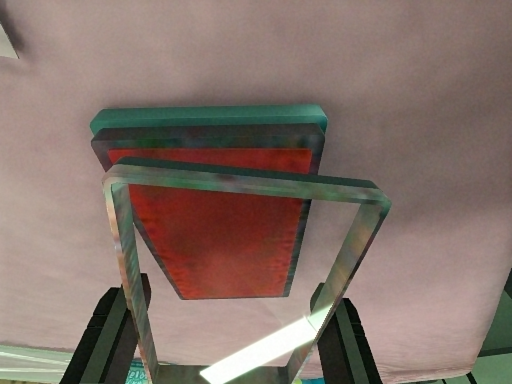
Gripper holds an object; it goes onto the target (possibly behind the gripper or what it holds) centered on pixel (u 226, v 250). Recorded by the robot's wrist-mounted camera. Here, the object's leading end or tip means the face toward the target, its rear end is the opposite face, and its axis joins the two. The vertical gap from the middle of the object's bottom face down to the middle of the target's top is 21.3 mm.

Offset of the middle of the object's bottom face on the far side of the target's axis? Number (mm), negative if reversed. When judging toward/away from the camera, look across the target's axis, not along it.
6.0
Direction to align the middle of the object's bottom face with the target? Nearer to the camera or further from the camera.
nearer
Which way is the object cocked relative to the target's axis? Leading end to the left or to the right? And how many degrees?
0°
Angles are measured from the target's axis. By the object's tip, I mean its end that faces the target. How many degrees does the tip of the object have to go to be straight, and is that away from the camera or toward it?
12°, toward the camera
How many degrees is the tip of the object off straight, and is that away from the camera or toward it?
12°, away from the camera
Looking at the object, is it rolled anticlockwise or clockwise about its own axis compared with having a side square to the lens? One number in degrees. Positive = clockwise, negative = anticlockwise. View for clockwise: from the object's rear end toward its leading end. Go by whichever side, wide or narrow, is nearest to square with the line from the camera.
4
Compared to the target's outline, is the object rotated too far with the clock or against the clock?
with
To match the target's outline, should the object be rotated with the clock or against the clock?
against
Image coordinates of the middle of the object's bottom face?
[233, 301]
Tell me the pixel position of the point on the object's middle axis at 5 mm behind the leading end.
[233, 313]
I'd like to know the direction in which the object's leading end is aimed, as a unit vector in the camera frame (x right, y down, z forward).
[-0.06, -0.54, 0.84]
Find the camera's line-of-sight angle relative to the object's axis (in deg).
57
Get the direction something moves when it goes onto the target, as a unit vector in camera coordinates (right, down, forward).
[-0.04, -0.71, 0.71]
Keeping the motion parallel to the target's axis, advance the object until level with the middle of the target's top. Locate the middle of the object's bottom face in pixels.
[235, 257]
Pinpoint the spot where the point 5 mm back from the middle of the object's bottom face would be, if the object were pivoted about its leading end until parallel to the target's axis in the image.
[233, 314]
